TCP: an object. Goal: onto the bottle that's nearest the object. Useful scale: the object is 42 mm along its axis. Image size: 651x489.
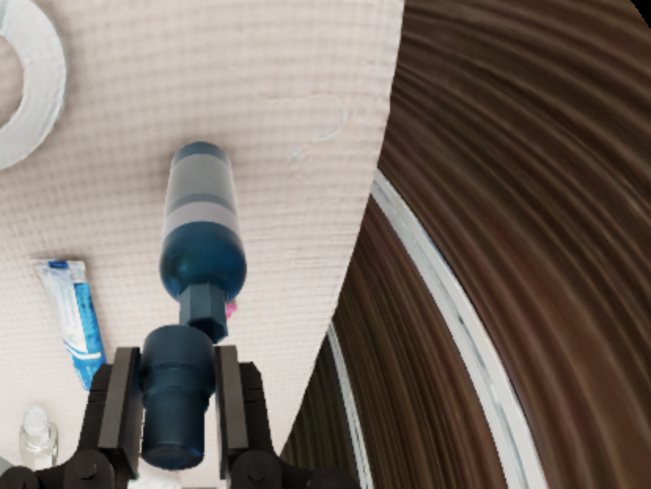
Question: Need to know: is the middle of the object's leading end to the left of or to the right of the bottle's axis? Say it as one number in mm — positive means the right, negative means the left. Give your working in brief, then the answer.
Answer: Leading end at (179, 348), bottle at (204, 332)
Gap along the axis ≈ 11.7 mm
Pushed straight on, it lands at (179, 322)
Its miss has a component of 24.3 px to the left
Scale that way ≈ 2.71 px/mm
Offset = 24.3 / 2.71 = 9.0 mm
=> -9.0
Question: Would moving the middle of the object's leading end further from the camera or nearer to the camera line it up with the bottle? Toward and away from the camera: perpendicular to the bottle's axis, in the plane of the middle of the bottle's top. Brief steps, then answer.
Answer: Leading end at (179, 348), bottle at (204, 332)
Gap along the axis ≈ 11.7 mm
Pushed straight on, it lands at (179, 322)
Its miss has a component of 10.3 px nearer to the camera
Scale that way ≈ 1.68 px/mm
Offset = 10.3 / 1.68 = 6.1 mm
=> Further
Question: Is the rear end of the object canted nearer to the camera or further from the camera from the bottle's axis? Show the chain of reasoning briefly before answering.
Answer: Leading end at (179, 348)
30 mm back along its center line: (177, 424)
If it were straight, that would be at (177, 429)
The difference has a component of 5.0 px nearer to the camera
At about 1.3 px/mm, that's 5.0 / 1.3 = 3.8 mm
Its rear end leans asin(3.8 / 30) = 7° that way, so its leading end points further from the camera
=> Nearer
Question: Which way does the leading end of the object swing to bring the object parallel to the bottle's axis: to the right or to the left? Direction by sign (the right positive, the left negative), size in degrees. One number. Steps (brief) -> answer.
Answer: Leading end at (179, 348)
30 mm back along its center line: (177, 424)
If it were straight, that would be at (177, 429)
The difference has a component of 0.4 px to the right
At about 3.39 px/mm, that's 0.4 / 3.39 = 0.1 mm
Its rear end leans asin(0.1 / 30) = 0° that way
=> 0
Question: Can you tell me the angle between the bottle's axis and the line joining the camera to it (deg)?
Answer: 52
